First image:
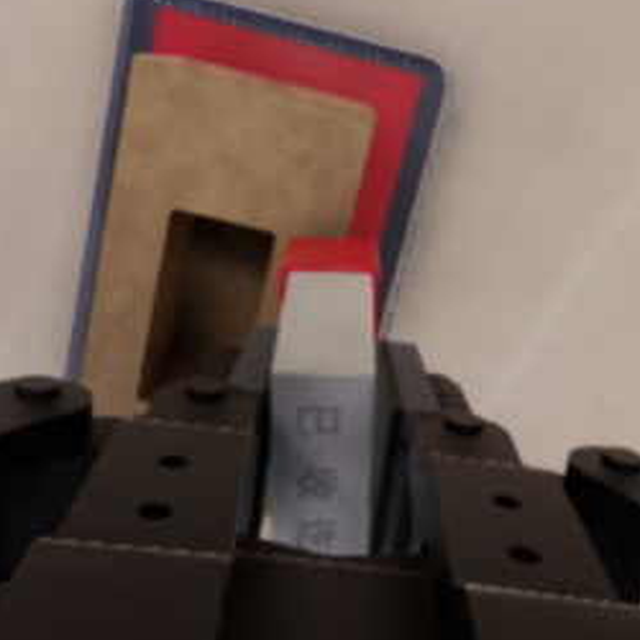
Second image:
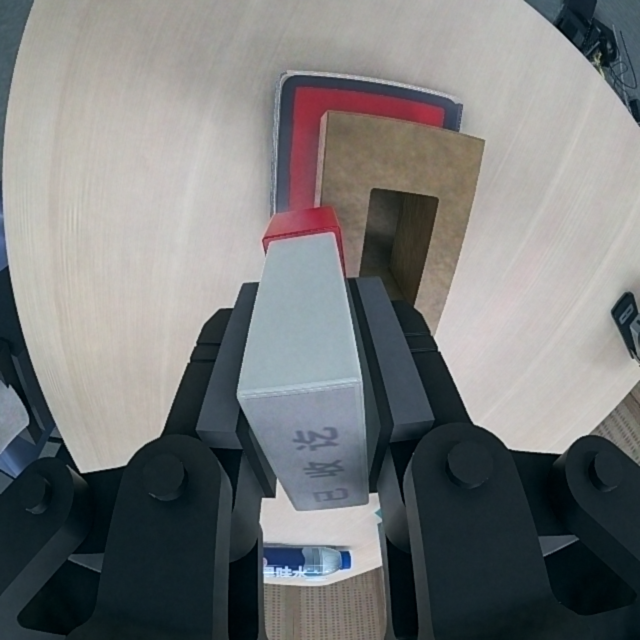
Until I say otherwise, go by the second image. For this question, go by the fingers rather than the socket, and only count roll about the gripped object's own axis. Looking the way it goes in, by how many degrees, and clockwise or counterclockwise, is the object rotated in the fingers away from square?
It's rotated 6° counterclockwise away from square.
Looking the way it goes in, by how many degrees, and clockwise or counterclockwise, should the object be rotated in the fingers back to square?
It should be rotated 6° clockwise back to square.
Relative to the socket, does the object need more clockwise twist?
Yes.
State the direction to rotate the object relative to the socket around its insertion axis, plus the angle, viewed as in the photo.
clockwise, 12°
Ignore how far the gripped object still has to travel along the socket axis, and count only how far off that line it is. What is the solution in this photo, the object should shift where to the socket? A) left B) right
B
